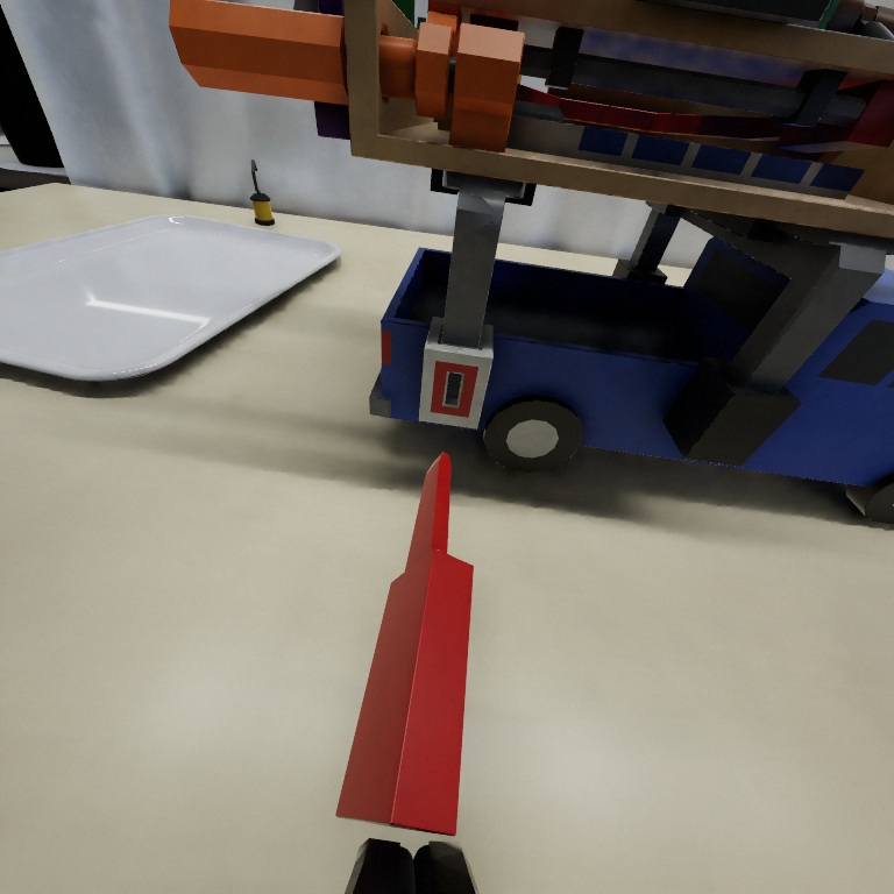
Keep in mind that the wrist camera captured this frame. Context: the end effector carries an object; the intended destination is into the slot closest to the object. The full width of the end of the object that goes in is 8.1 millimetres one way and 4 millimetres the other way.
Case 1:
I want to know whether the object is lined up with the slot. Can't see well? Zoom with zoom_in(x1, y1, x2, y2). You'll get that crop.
zoom_in(320, 320, 590, 590)
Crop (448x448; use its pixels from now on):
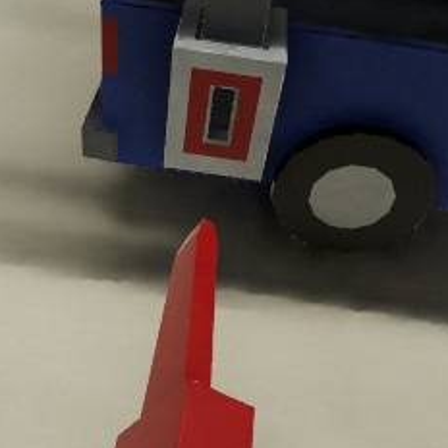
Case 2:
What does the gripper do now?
Roll the object 26 degrees counterclockwise, as seen from its tail end. Shift the object 1.9 mm towards the camera. Then guide it straight in.
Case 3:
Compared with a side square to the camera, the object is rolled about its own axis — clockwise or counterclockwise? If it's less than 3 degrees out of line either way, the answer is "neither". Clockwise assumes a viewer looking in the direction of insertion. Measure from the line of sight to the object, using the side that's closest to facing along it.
clockwise
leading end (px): (200, 229)
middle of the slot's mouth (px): (220, 117)
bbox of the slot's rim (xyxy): [205, 87, 237, 145]
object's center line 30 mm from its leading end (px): (171, 386)
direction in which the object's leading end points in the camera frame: [0.11, -0.67, 0.73]
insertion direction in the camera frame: [0.10, -0.67, 0.73]
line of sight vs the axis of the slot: 34 degrees
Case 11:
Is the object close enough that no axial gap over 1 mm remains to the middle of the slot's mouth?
no
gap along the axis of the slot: 31.5 mm
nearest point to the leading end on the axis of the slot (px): (203, 222)
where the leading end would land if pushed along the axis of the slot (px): (217, 124)
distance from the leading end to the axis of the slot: 1.9 mm
